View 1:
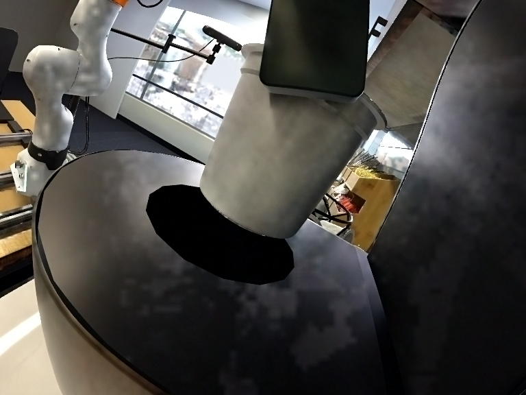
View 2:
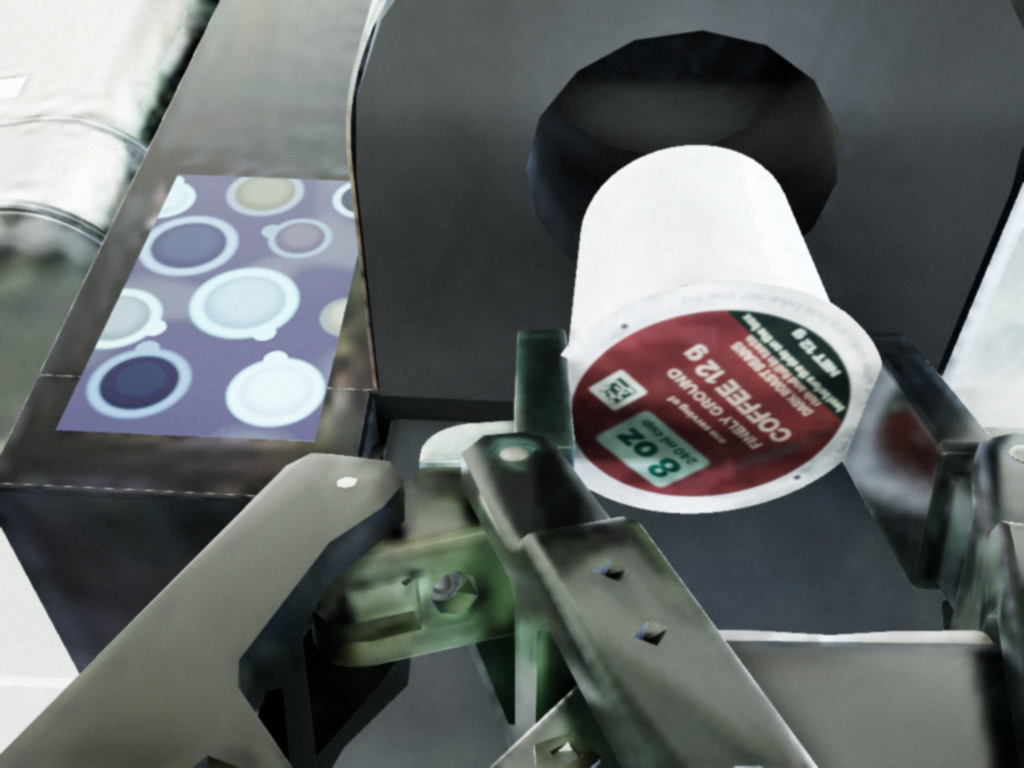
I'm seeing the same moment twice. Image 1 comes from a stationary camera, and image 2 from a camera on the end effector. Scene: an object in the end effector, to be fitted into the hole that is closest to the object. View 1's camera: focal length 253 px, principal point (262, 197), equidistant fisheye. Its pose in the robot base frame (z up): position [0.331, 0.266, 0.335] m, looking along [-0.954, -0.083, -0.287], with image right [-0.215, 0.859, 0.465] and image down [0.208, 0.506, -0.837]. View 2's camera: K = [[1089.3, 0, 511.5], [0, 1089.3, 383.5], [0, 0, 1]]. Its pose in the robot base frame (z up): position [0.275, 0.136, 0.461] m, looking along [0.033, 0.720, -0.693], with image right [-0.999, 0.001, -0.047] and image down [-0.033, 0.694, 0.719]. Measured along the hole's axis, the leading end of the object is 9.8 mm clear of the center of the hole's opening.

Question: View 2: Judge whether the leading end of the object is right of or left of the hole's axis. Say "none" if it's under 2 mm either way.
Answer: none
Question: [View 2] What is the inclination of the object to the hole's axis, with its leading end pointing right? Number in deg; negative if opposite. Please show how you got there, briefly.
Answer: Leading end at (682, 225)
30 mm back along its center line: (698, 342)
If it were straight, that would be at (694, 341)
The difference has a component of 4.6 px right
At about 6.39 px/mm, that's 4.6 / 6.39 = 0.7 mm
Its back end leans asin(0.7 / 30) = 1° that way, so its leading end points left
=> -1
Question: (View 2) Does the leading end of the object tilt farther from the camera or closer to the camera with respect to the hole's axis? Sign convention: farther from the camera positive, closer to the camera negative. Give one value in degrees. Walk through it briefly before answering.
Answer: If it were straight, the object would be seen about 38° from end-on
It's seen about 38° from end-on
Its back end leans 38 - 38 = 0°
=> 0
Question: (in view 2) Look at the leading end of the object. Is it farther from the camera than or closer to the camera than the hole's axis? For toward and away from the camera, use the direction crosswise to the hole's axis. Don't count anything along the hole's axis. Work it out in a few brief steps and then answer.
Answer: View 2: leading end at (682, 225), hole at (680, 173)
View 1: leading end at (246, 209), hole at (223, 226)
Let g be the gap along the axis, d the offset away from view 2's camera, and s the offset to the right in view 2
s ≈ -0.6 mm
In view 2 it looks 9.1 mm out along the axis: 0.58 g + 0.82 d = 9.1
In view 1 it looks 8.5 mm out along the axis: 0.89 g + 0.01 d + 0.45 s = 8.5
Solving: g = 9.8 mm, d = 4.2 mm
=> farther
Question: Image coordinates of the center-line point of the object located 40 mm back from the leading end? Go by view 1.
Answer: (306, 100)
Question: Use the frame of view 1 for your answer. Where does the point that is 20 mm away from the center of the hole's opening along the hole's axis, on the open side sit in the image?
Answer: (249, 176)
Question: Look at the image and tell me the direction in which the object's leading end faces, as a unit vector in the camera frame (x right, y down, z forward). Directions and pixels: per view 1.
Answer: [-0.47, 0.84, 0.26]
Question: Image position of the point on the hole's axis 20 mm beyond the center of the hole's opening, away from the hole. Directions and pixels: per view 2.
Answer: (688, 242)
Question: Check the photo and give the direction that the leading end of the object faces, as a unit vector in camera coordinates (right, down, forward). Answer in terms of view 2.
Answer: [0.02, -0.72, 0.69]
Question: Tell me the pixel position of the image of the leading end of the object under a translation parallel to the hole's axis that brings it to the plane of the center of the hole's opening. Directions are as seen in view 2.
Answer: (679, 192)
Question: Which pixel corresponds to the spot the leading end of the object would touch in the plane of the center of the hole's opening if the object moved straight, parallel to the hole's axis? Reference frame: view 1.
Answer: (234, 232)
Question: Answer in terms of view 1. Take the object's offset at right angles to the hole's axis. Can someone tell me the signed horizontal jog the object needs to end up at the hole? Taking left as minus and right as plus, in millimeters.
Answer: -4.2 mm
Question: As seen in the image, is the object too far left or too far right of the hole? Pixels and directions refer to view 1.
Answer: Too far right
